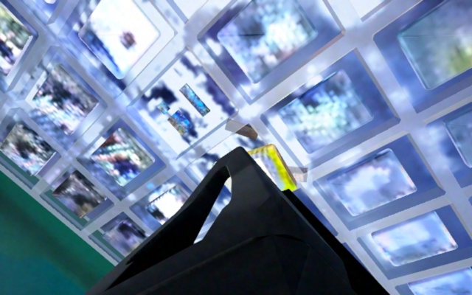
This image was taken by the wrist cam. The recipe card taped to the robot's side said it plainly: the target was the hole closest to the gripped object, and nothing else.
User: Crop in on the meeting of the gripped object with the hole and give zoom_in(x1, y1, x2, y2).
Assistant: zoom_in(120, 0, 410, 290)
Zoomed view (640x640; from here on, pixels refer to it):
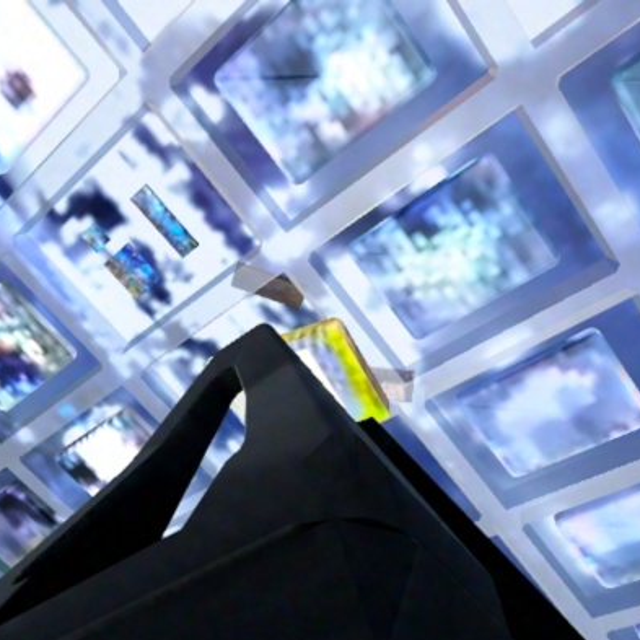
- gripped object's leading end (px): [298, 379]
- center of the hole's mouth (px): [255, 384]
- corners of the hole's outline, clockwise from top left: [136, 374], [283, 271], [384, 394], [232, 474]
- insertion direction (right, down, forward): [0.20, -0.45, 0.87]
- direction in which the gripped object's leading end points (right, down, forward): [0.20, -0.62, 0.76]
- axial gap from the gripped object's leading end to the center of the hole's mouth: 5.3 mm
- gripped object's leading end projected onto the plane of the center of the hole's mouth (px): [301, 366]
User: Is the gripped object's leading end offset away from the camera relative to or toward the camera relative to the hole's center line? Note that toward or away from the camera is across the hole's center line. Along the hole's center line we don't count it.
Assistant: toward
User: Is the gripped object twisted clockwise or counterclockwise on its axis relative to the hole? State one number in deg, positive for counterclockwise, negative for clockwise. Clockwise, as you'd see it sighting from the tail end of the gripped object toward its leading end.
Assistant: -11
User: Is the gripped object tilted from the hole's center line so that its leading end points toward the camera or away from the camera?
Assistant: toward
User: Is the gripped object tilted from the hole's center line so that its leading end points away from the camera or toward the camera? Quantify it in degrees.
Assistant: toward, 11 degrees
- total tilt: 11 degrees
